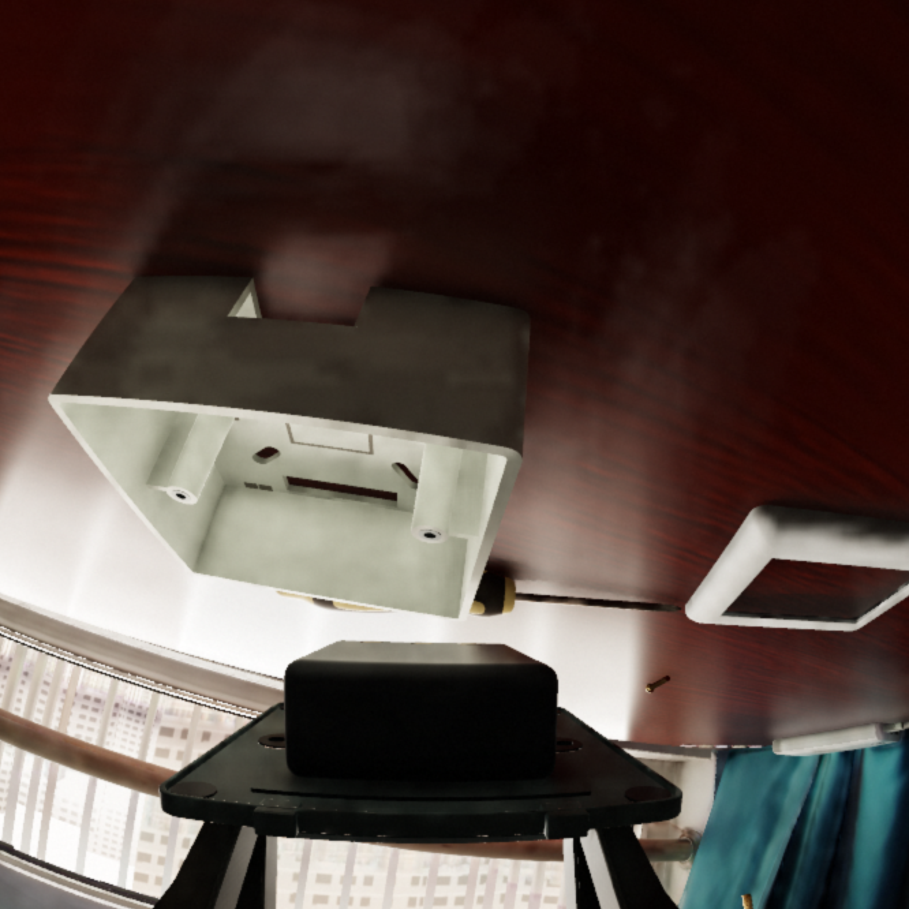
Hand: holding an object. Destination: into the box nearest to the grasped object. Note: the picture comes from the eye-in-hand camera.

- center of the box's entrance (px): (291, 533)
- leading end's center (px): (421, 650)
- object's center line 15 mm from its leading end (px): (420, 721)
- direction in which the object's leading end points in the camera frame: [0.02, -1.00, 0.07]
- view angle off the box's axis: 67°
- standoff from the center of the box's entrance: 21.2 mm
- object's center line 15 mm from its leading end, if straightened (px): (410, 721)
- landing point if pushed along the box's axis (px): (436, 557)
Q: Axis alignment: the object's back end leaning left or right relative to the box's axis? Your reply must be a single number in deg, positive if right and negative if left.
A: 11
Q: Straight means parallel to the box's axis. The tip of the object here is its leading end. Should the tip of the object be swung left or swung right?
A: It should be swung right.
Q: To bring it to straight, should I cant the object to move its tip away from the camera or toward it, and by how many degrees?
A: Tip away from the camera, 17°
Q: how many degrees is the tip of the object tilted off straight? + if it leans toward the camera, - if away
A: +17°
